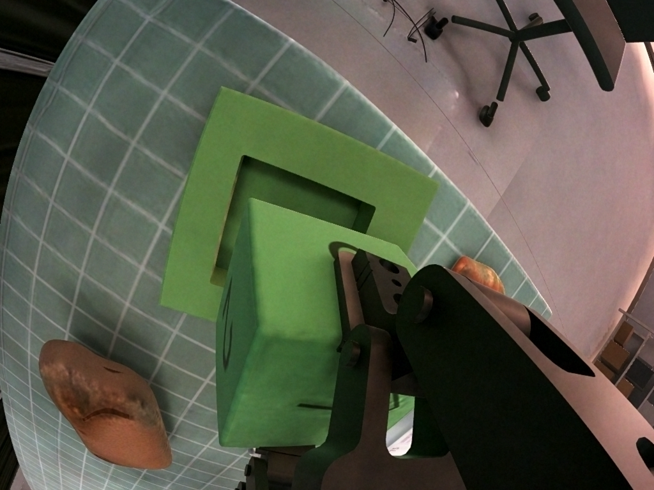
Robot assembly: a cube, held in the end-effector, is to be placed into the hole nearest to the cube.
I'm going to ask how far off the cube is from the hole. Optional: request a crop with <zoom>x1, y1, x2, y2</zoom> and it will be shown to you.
<zoom>120, 120, 470, 470</zoom>
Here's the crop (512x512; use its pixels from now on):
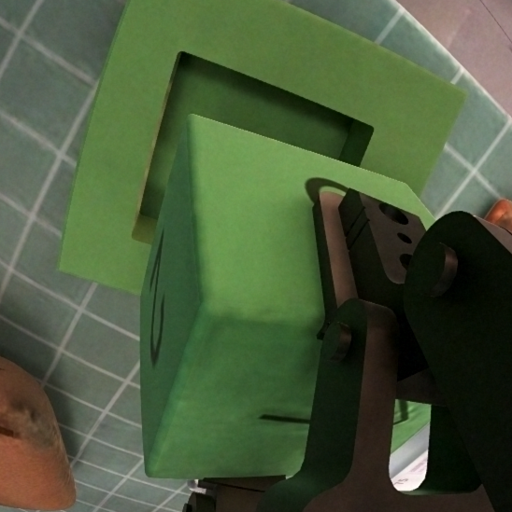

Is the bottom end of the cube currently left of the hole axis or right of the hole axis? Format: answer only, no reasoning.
Right

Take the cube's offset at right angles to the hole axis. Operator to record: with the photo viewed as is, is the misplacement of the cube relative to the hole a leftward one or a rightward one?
Rightward

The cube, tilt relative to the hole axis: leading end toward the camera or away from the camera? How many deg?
Toward, 12.8 degrees

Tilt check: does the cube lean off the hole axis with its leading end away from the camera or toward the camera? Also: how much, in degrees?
Toward, 12.8 degrees

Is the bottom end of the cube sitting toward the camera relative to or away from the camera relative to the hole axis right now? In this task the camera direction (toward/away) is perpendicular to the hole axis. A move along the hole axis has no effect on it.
Away

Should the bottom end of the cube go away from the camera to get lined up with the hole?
No

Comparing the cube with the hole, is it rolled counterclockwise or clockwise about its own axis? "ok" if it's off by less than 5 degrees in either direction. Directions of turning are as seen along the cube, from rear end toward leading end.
ok
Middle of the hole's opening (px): (249, 182)
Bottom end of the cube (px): (268, 241)
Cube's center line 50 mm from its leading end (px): (312, 376)
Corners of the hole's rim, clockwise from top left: (180, 50), (382, 129), (307, 287), (121, 235)
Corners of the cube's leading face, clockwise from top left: (188, 110), (414, 183), (321, 321), (128, 293)
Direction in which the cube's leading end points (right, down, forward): [-0.26, -0.53, 0.81]
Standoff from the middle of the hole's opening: 30 mm
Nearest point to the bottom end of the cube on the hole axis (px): (258, 215)
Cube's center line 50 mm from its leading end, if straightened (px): (302, 348)
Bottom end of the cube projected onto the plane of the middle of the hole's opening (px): (257, 204)
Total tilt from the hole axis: 12.8 degrees
